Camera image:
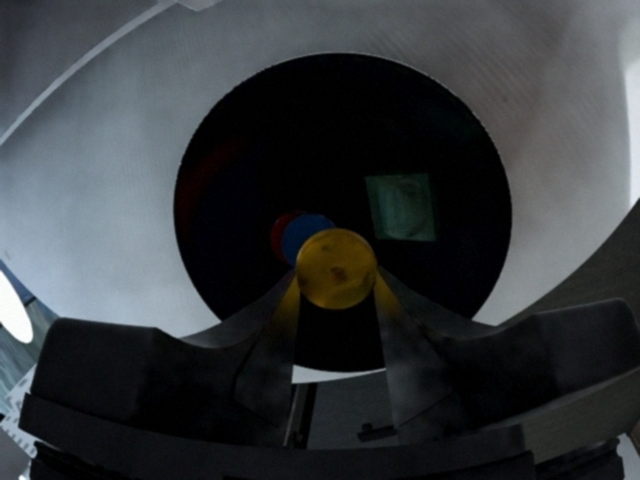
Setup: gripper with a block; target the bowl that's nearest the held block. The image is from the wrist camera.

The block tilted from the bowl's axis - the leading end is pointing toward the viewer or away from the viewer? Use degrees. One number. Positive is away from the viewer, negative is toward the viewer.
5

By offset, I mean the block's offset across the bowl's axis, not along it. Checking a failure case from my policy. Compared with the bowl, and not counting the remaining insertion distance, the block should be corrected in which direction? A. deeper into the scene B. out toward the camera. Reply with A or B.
B

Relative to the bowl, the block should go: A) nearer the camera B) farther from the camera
A

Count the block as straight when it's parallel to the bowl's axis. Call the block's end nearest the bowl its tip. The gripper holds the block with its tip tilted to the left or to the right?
The tip is tilted to the left.

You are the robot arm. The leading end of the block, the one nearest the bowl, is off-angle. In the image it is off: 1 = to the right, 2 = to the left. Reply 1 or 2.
2
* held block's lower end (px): (335, 265)
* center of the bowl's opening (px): (337, 244)
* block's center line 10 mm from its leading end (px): (336, 274)
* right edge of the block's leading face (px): (374, 269)
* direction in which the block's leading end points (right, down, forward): [0.00, -0.33, 0.95]
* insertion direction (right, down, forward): [0.12, -0.40, 0.91]
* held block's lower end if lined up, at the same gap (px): (336, 249)
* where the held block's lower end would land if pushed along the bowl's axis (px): (336, 260)
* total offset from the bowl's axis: 8.3 mm
